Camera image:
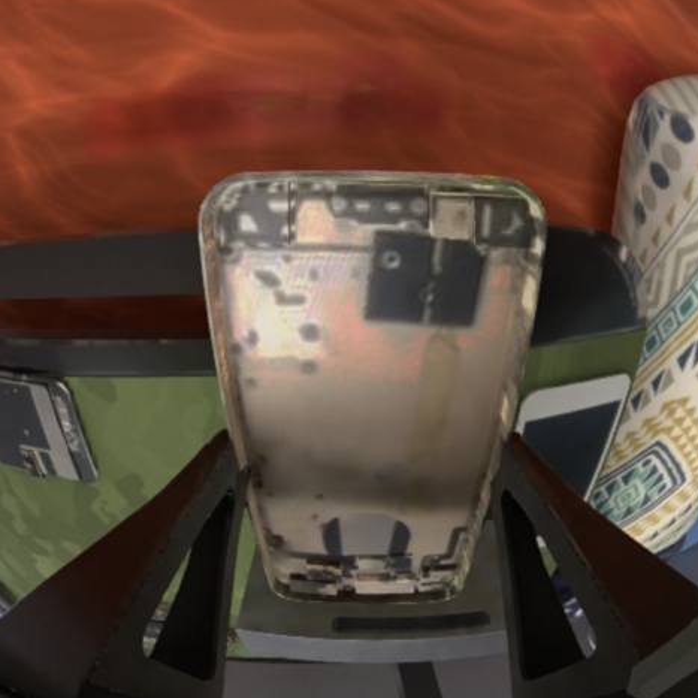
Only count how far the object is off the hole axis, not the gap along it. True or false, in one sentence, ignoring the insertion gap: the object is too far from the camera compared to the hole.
False, it is not too far from the camera.
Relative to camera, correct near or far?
Far
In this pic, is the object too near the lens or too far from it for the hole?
Too near
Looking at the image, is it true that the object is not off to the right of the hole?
Yes
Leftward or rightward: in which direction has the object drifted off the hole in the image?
Leftward
